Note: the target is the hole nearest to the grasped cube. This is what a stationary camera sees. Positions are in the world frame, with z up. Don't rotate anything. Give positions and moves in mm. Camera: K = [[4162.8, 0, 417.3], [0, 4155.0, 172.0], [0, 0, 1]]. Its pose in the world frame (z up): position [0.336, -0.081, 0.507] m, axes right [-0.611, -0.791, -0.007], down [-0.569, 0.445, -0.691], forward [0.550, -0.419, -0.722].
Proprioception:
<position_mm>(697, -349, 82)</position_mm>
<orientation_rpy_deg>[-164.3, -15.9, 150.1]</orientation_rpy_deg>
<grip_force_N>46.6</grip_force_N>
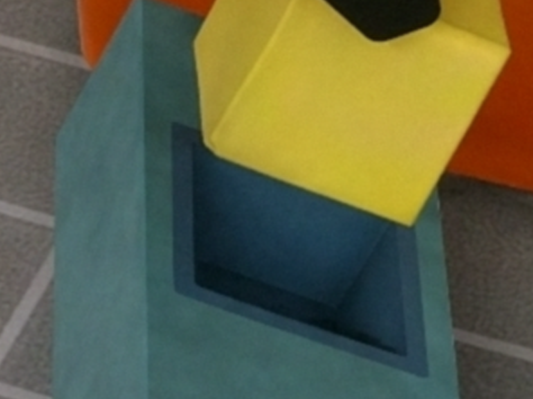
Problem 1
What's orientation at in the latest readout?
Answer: [-164.3, -15.9, 150.1]
